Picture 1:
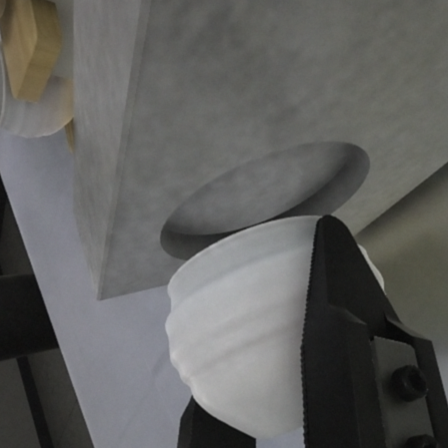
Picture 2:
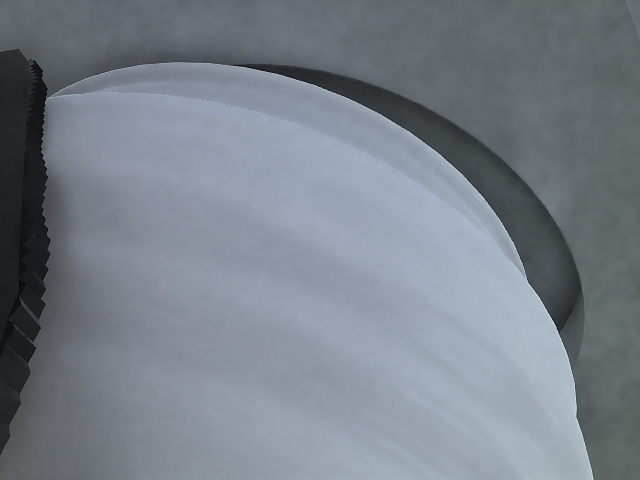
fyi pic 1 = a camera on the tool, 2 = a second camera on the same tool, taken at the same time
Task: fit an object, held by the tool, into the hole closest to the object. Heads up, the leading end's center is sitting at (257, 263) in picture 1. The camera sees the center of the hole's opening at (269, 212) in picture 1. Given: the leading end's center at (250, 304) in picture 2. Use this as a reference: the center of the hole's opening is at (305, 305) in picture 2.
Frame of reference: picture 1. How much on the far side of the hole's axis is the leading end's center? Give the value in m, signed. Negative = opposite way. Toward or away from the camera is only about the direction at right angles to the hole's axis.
0.0066
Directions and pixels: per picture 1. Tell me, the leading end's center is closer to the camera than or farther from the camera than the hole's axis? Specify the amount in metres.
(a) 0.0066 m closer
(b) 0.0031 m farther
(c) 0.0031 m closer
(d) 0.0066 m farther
d
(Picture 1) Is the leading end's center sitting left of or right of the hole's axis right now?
left
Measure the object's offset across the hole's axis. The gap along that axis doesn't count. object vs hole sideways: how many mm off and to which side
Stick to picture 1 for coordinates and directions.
9.0 mm, left
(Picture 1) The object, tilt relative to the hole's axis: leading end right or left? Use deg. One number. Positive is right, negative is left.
1
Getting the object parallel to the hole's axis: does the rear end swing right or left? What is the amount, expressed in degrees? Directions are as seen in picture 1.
1° right
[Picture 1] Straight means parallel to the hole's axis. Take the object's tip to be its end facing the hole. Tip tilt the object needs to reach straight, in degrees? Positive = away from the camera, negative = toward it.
-4°
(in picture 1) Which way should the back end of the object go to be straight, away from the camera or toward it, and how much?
Away from the camera, 4 degrees.
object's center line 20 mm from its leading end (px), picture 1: (281, 326)
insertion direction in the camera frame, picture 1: [-0.38, -0.88, 0.28]
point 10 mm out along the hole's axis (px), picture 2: (279, 369)
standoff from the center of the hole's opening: 0.0111 m
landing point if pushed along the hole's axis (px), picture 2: (285, 233)
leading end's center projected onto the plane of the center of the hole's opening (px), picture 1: (244, 231)
